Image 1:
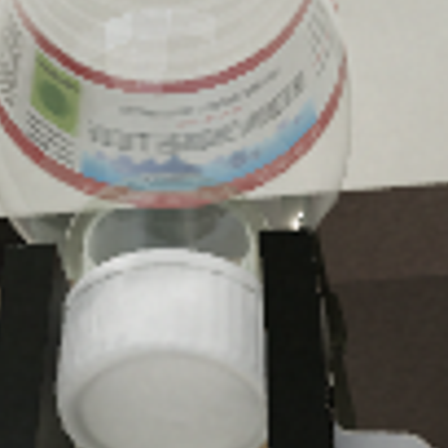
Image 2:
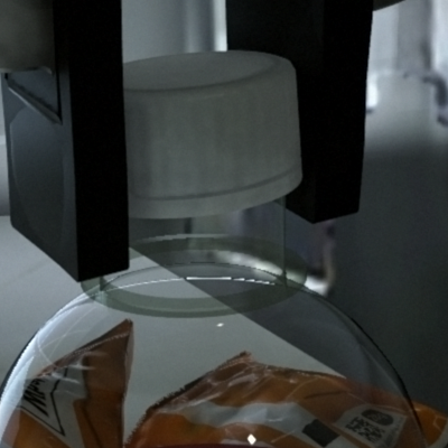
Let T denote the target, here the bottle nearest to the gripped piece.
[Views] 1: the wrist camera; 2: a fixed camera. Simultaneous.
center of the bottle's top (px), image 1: (168, 256)
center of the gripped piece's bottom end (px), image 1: (169, 321)
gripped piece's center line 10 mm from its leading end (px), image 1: (167, 384)
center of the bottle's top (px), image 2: (192, 265)
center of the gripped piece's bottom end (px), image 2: (189, 183)
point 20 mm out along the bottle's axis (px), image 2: (186, 116)
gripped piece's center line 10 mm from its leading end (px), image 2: (183, 107)
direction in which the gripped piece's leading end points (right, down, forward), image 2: [0.10, 0.95, 0.29]
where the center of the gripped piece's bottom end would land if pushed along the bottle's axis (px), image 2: (192, 266)
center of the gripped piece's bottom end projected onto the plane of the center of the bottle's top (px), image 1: (168, 258)
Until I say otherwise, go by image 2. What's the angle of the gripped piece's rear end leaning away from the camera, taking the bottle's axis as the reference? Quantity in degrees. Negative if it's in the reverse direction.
-1
